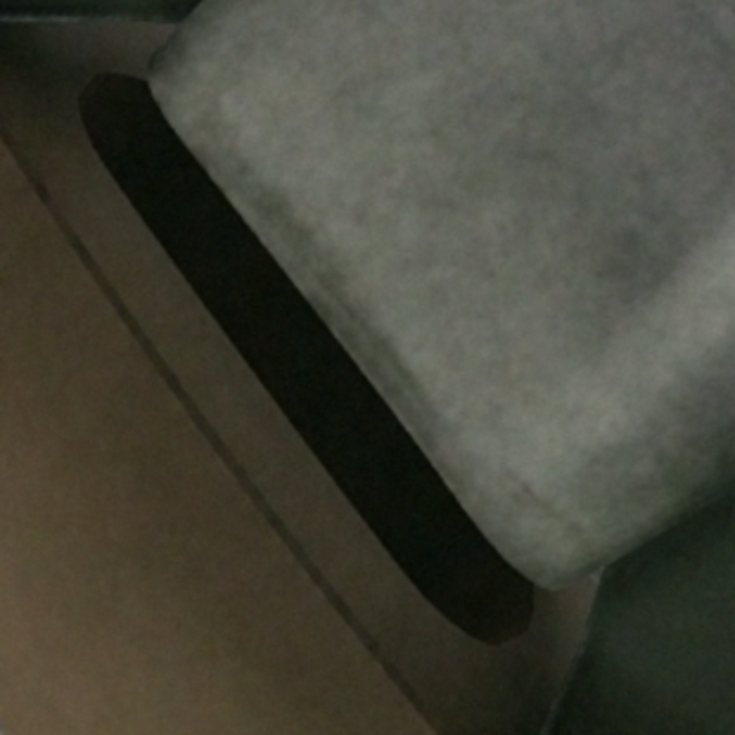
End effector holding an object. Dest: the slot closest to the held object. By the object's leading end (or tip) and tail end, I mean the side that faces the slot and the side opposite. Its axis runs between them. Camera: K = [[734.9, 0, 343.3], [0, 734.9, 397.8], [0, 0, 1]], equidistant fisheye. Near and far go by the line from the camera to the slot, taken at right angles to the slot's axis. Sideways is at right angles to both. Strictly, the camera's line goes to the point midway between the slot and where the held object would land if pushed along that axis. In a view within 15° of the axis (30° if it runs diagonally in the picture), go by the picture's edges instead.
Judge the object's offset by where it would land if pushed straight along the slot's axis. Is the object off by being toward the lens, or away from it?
Away from the lens, 3.0 mm.
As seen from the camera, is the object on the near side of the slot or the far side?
far
